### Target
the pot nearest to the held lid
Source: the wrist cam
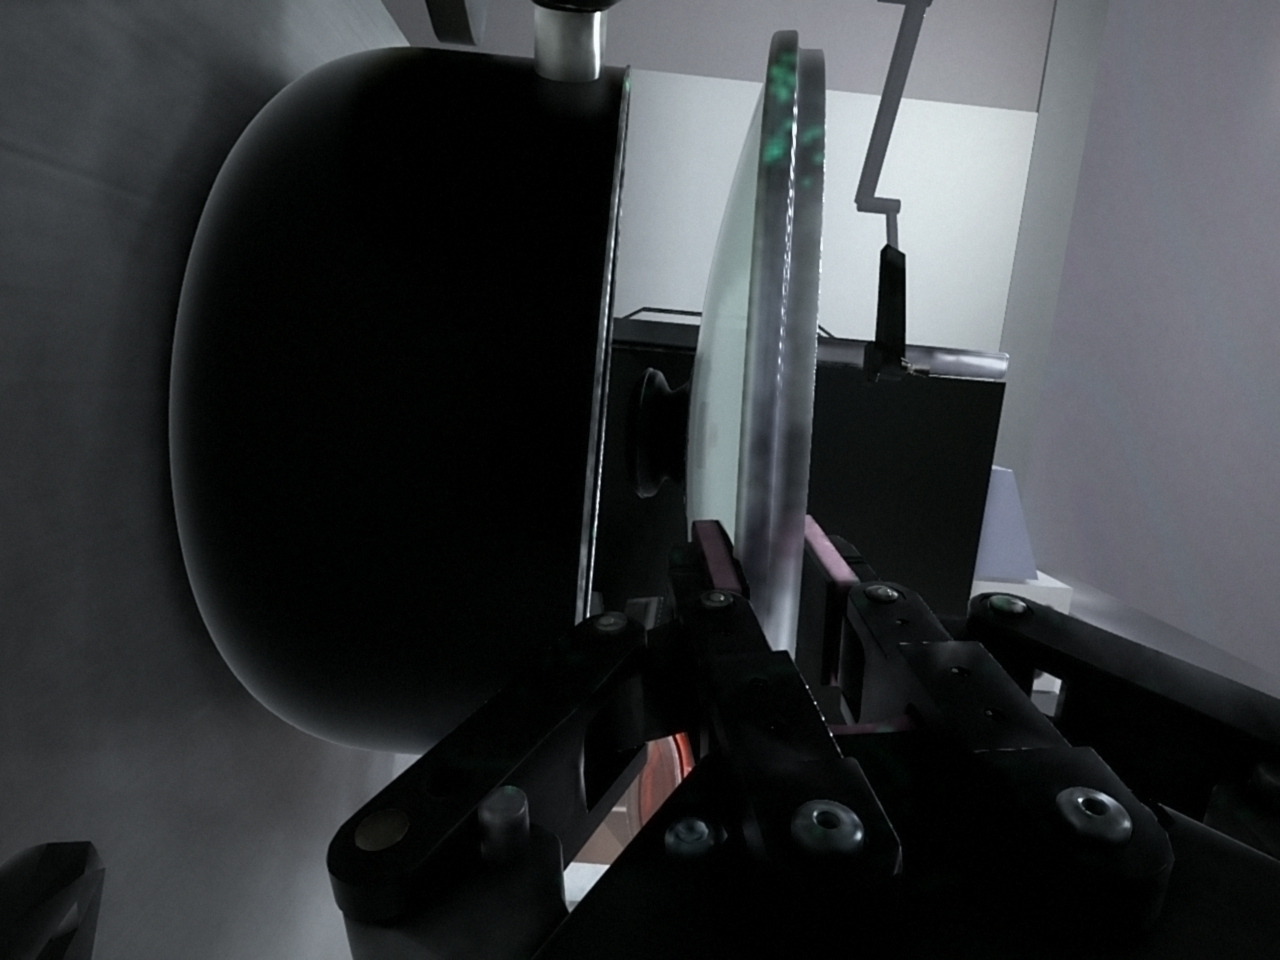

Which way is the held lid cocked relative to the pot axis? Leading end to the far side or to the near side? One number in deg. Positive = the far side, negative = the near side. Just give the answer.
+12
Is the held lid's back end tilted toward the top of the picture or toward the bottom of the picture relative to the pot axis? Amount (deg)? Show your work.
Leading end at (626, 433)
50 mm back along its center line: (765, 440)
If it were straight, that would be at (761, 444)
The difference has a component of 4.4 px toward the top of the picture
At about 2.78 px/mm, that's 4.4 / 2.78 = 1.6 mm
Its back end leans asin(1.6 / 50) = 2° that way, so its leading end points toward the bottom of the picture
Answer: 2° up
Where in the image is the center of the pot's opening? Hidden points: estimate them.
(601, 428)
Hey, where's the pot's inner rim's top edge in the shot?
(627, 106)
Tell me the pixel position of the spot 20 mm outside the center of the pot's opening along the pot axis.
(653, 432)
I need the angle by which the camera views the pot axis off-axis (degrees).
90
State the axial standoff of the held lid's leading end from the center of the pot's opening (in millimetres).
9.4
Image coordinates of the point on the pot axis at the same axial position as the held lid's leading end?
(625, 430)
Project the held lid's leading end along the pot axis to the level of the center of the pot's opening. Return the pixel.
(600, 430)
